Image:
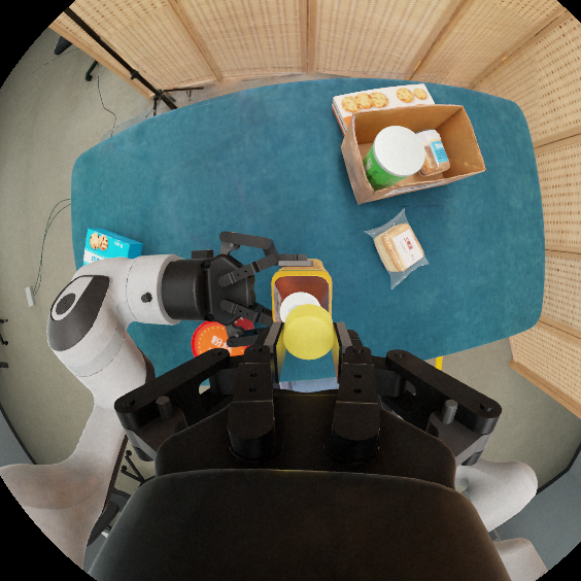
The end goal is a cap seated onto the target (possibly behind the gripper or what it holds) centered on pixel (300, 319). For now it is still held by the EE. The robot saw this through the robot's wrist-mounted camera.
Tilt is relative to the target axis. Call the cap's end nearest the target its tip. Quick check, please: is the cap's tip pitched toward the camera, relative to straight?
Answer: Yes
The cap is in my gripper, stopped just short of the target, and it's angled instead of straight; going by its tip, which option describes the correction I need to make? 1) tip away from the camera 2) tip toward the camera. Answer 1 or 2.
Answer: 1
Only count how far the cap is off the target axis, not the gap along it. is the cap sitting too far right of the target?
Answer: yes
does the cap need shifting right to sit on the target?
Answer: no
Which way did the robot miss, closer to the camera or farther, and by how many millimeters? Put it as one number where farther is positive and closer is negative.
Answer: -3 mm
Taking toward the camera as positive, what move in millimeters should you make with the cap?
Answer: -3 mm
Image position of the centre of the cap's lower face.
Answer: [308, 325]
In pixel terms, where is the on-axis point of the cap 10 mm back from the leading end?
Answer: [308, 333]
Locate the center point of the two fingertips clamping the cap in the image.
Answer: [309, 340]
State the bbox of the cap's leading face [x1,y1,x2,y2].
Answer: [284, 303, 332, 345]
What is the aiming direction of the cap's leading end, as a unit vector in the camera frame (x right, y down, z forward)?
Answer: [-0.03, -0.32, 0.95]
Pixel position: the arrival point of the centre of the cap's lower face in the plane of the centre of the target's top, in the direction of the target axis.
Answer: [308, 316]
